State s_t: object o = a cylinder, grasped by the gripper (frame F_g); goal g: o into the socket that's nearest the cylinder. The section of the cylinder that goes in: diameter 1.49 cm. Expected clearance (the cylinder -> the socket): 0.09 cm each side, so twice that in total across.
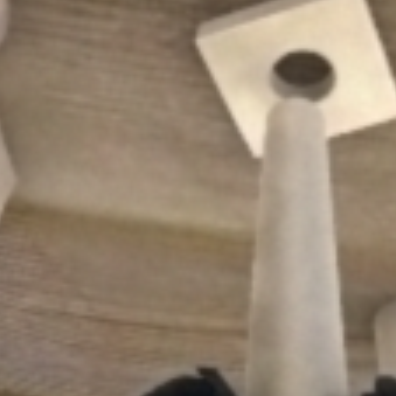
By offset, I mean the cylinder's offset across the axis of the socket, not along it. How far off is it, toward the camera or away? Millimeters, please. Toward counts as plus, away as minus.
-2 mm

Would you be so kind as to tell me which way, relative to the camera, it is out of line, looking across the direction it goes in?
Away from the camera

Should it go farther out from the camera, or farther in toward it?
Farther in toward the camera, 2 mm.

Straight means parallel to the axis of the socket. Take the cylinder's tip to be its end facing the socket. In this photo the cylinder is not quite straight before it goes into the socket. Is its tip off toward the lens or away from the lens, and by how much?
Away from the lens, 10°

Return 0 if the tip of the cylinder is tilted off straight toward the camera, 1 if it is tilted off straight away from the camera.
1

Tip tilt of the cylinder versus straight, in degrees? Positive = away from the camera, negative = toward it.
+10°

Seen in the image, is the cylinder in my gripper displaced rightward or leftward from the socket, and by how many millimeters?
Leftward, 2 mm

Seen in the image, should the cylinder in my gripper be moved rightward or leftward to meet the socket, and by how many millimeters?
Rightward, 2 mm
